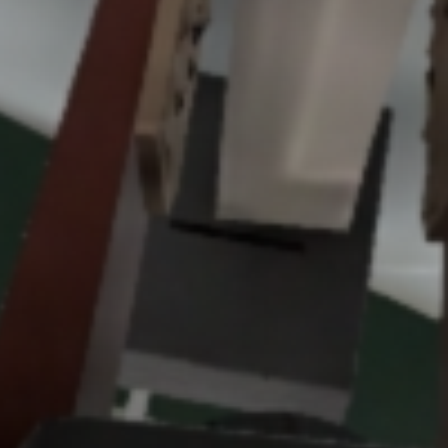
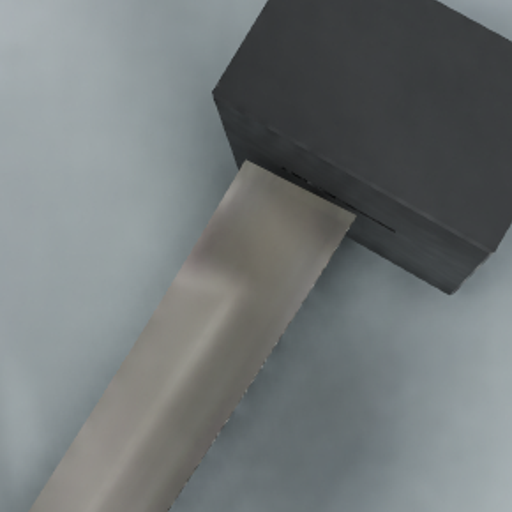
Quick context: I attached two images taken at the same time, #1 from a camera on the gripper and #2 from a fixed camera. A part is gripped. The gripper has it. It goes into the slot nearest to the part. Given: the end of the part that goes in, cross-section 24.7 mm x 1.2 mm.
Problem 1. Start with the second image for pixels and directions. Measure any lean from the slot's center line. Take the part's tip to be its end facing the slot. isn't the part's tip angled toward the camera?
yes
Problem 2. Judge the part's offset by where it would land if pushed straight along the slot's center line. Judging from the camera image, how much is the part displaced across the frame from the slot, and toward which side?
7.4 mm toward the left
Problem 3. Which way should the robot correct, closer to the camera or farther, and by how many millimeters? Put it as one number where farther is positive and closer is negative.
-5.0 mm
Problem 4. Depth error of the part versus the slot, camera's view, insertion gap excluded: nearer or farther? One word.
farther
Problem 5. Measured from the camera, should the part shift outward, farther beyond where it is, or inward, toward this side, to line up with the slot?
Inward
